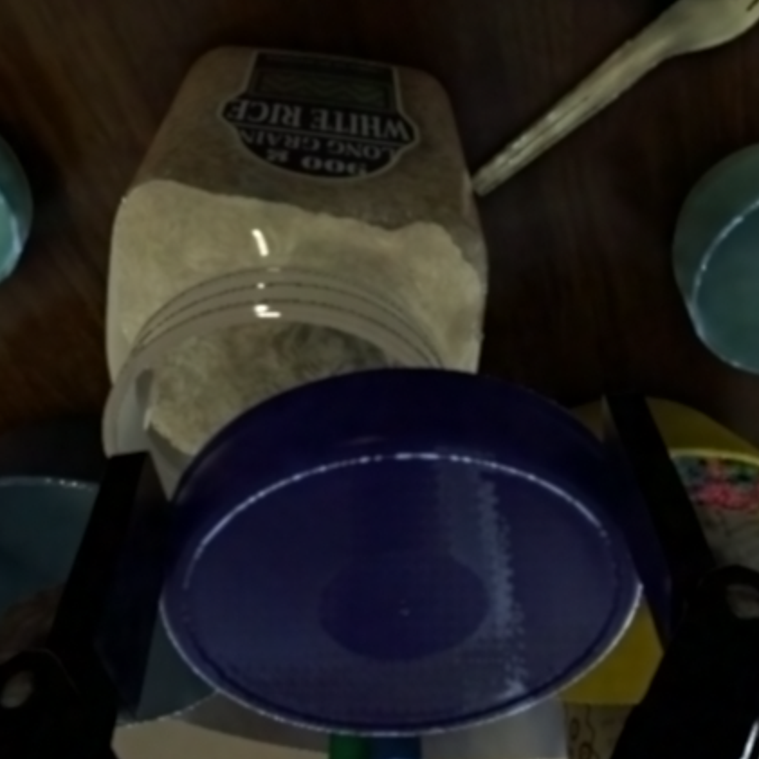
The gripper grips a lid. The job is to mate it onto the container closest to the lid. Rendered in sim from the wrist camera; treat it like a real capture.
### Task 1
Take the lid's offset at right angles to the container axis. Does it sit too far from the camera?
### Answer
No.

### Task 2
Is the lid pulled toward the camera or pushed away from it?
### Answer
pulled

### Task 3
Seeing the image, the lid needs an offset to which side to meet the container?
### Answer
The left
